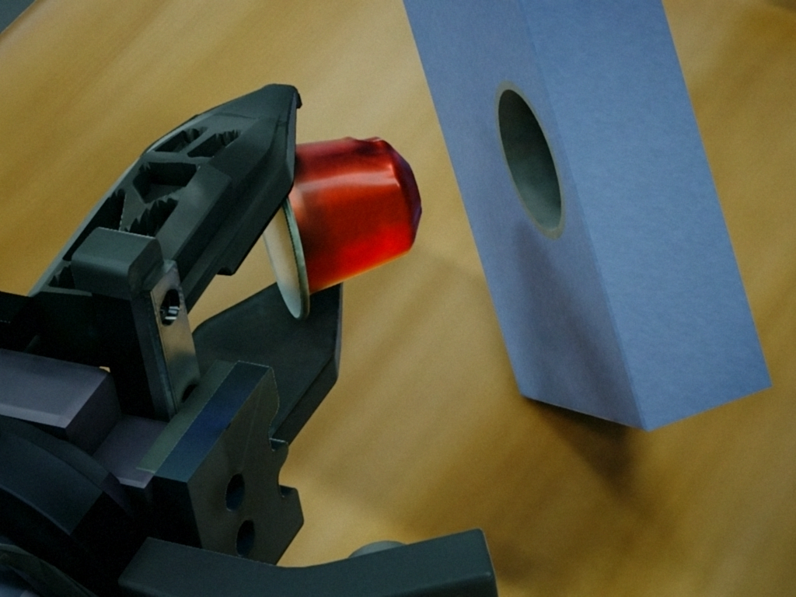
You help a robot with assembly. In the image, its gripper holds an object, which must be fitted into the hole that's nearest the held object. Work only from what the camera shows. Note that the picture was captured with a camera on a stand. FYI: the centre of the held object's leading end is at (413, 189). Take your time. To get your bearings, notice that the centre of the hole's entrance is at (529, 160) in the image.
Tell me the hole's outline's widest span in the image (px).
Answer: 148
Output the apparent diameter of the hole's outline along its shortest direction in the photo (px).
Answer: 44
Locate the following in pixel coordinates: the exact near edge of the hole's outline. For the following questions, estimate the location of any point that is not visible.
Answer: (550, 153)
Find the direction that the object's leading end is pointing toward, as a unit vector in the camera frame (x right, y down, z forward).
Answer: [0.95, -0.25, 0.17]
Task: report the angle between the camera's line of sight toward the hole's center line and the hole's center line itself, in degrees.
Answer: 73
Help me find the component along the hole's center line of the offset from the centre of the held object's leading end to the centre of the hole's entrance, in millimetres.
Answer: 19.6
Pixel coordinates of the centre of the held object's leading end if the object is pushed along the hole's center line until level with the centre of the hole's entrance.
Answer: (508, 157)
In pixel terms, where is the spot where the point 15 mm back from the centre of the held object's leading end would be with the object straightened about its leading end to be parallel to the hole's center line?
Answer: (339, 214)
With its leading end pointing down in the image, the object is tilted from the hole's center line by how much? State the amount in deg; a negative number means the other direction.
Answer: 4
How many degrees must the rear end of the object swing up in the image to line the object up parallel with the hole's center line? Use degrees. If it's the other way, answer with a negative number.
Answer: -4
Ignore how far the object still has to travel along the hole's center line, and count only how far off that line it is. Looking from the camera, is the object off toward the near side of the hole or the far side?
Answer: Far side
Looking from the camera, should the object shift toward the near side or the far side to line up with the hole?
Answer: Near side
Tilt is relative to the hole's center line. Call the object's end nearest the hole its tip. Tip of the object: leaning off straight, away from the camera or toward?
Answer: Toward
